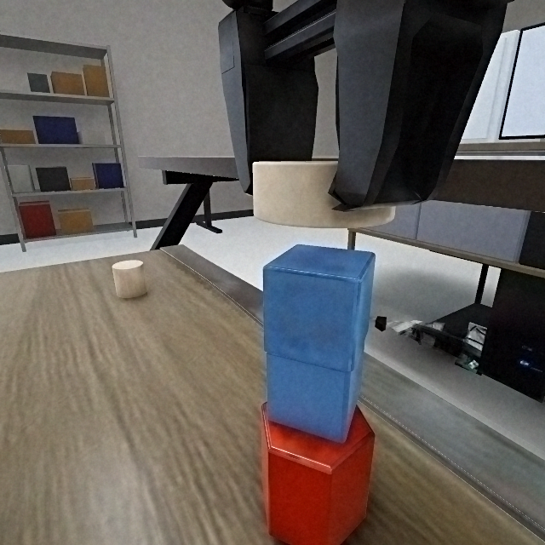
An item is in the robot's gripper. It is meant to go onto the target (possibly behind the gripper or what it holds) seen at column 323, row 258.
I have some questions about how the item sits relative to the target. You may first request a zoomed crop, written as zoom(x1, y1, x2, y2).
zoom(170, 120, 410, 360)
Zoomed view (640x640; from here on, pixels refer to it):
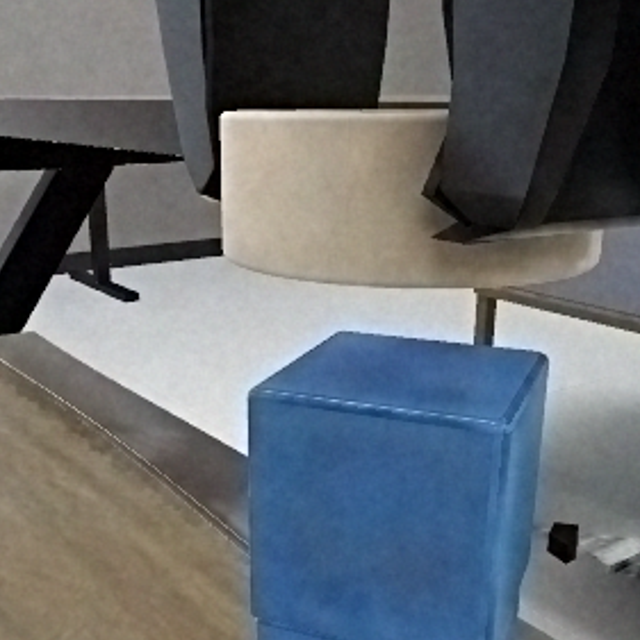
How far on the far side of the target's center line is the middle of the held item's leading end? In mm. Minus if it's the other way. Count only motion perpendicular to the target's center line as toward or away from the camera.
-3
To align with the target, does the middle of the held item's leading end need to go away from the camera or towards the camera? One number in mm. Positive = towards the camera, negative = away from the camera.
-3
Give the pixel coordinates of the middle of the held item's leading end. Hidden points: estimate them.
(405, 254)
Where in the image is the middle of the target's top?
(408, 368)
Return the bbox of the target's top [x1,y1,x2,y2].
[242, 327, 553, 425]
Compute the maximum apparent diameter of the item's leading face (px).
375 px
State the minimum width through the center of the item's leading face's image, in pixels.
59 px
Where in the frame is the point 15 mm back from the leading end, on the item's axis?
(412, 113)
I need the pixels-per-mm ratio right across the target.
8.4
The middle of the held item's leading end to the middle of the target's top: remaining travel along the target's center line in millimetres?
14 mm
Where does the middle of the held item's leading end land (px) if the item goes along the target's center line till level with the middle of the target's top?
(400, 375)
